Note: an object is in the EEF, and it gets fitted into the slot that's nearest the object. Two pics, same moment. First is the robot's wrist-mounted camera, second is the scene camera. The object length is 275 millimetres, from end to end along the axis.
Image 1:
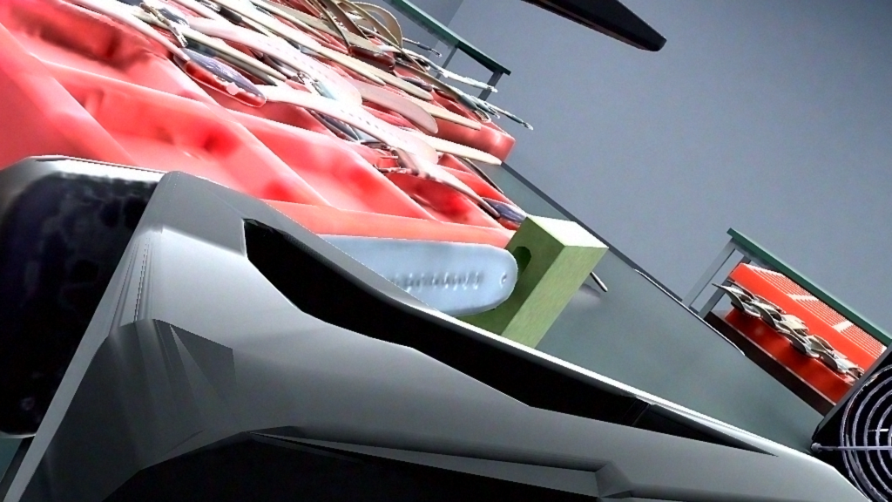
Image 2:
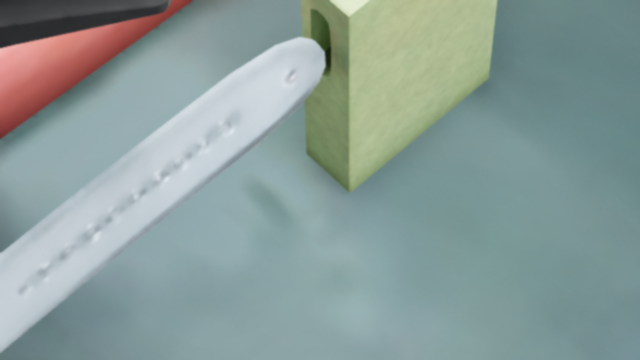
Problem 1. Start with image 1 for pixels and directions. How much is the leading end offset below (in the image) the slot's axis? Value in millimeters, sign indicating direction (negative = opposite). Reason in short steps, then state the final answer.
Leading end at x=513, y=278, slot at x=506, y=279
Gap along the axis ≈ 2.2 mm
Pushed straight in, it lands at x=515, y=278
Its miss has a component of 0.1 px toward the top of the picture
Scale that way ≈ 3.09 px/mm
Offset = 0.1 / 3.09 = 0.0 mm
So: 0.0
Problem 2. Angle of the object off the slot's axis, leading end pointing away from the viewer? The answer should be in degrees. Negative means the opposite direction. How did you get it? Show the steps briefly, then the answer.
If it were straight, the object would be seen about 22° from end-on
It's seen about 21° from end-on
Its rear end leans 22 - 21 = 1° toward the viewer, so its leading end points away from the viewer
So: 1
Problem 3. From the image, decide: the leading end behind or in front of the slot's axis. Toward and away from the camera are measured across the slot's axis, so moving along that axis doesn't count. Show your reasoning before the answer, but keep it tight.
Image 1: leading end at x=513, y=278, slot at x=506, y=279
Image 2: leading end at x=321, y=50, slot at x=321, y=44
Let g be the gap along the axis, d the offset away from image 1's camera, and s the offset downward in image 1
s ≈ 0.0 mm
In image 1 it looks -2.3 mm out along the axis: 0.38 g + 0.92 d = -2.3
In image 2 it looks 0.8 mm out along the axis: 0.92 g + 0.36 d + 0.14 s = 0.8
Solving: g = 2.2 mm, d = -3.4 mm
So: in front
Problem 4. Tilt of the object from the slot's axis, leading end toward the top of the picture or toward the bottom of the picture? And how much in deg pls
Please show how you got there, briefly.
Leading end at x=513, y=278
50 mm back along its center line: x=443, y=280
If it were straight, that would be at x=441, y=282
The difference has a component of 2.2 px toward the top of the picture
At about 3.83 px/mm, that's 2.2 / 3.83 = 0.6 mm
Its rear end leans asin(0.6 / 50) = 1° that way, so its leading end points toward the bottom of the picture
So: 1 degree down
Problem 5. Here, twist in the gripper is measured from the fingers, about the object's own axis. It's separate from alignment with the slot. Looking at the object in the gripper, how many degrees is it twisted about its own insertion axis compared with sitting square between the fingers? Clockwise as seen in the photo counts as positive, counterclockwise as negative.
-23°
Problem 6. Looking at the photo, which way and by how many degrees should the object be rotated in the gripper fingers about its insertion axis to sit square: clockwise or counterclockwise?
clockwise, 23°
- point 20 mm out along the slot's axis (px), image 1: x=480, y=280
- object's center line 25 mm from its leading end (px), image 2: x=241, y=112
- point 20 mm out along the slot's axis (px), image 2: x=258, y=93
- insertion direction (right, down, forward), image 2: [0.73, -0.59, 0.34]
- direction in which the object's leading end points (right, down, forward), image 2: [0.73, -0.59, 0.35]
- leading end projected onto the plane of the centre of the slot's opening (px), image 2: x=328, y=45
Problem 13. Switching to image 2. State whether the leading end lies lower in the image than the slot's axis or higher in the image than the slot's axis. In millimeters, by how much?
1.2 mm lower
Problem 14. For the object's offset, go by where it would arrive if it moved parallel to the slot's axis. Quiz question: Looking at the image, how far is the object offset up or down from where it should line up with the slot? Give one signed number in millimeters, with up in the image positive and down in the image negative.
-1.2 mm
